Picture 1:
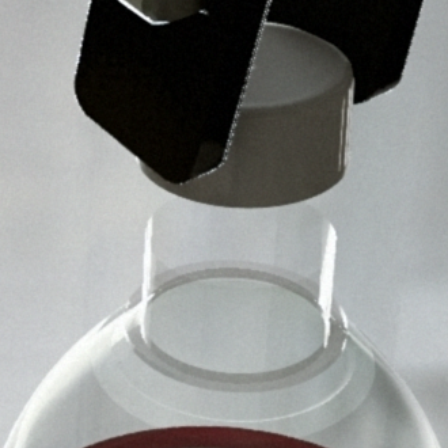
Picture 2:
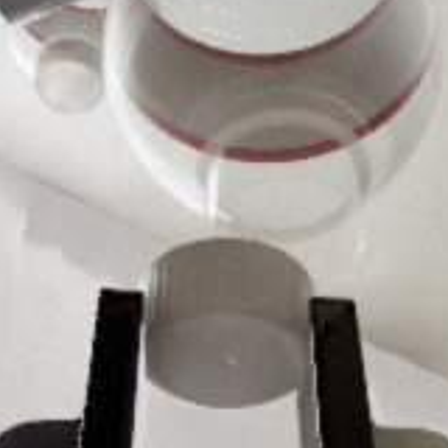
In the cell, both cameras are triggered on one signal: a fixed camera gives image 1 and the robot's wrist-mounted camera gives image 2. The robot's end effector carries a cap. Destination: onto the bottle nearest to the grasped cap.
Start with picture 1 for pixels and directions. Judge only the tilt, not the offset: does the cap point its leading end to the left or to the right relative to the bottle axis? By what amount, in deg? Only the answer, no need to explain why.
1° right

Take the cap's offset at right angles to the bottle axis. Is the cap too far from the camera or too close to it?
Too far from the camera, by 13.0 mm.

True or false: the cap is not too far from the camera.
False

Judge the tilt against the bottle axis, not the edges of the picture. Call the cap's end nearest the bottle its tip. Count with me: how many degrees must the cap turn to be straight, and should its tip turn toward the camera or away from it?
2 degrees, away from the camera.

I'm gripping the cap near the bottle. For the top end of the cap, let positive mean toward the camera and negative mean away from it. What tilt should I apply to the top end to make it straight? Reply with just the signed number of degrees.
2

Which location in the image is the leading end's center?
(242, 154)

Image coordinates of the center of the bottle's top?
(235, 318)

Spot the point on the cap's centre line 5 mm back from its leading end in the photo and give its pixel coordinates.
(244, 120)

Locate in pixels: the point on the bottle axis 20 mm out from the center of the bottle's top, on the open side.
(245, 187)

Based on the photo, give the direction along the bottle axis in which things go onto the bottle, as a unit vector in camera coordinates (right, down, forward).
[0.03, 0.80, 0.60]

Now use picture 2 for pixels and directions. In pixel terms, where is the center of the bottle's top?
(283, 183)

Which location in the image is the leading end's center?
(226, 297)

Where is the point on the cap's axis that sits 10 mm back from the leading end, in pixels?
(226, 348)

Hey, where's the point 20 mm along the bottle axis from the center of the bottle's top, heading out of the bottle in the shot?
(290, 272)

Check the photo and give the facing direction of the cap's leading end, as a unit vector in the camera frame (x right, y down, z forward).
[-0.02, -0.64, 0.77]

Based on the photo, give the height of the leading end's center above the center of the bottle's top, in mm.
16.8

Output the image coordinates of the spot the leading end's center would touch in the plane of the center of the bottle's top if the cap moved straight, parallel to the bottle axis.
(224, 223)

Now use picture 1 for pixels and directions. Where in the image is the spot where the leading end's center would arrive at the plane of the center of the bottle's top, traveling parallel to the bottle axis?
(234, 261)

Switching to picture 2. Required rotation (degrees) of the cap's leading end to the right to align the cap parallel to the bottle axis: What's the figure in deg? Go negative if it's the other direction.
-1

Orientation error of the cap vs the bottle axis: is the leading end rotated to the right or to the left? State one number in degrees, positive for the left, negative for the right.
-1
